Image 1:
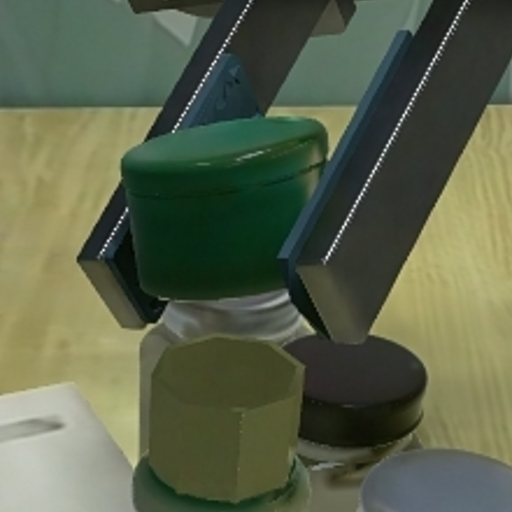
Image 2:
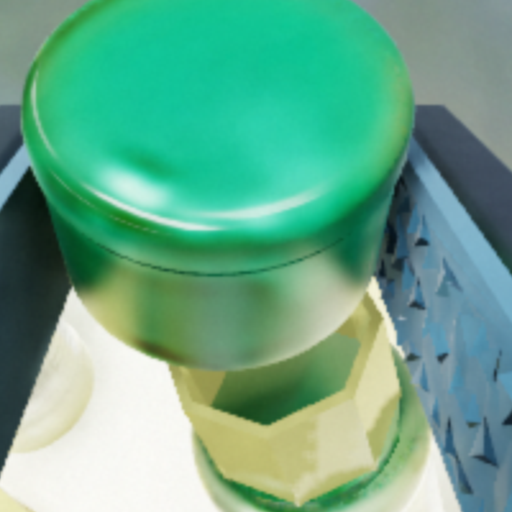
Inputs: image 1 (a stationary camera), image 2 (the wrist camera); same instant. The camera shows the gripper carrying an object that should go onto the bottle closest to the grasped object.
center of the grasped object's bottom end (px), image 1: [236, 272]
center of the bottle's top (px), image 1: [228, 370]
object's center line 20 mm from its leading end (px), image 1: [223, 156]
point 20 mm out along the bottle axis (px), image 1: [235, 272]
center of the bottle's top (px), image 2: [266, 328]
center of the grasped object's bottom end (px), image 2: [220, 227]
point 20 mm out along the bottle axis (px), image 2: [225, 231]
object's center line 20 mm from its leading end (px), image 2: [216, 99]
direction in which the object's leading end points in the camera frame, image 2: [0.03, 0.65, 0.76]
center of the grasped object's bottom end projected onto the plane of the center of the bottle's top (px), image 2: [262, 326]
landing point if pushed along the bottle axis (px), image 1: [229, 372]
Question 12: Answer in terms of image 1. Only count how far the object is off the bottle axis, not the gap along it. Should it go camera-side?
No.
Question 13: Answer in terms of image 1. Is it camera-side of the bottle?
Yes.
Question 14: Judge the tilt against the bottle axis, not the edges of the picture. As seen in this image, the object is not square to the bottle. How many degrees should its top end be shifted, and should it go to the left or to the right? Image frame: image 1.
10 degrees, to the right
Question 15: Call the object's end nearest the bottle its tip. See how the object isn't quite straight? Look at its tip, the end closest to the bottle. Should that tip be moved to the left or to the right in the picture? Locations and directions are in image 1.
Left
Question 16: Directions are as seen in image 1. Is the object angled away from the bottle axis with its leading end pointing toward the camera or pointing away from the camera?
toward
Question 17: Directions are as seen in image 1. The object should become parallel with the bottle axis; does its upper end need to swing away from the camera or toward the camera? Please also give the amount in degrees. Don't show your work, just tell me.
toward, 11°
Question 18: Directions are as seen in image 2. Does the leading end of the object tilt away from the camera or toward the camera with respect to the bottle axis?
away
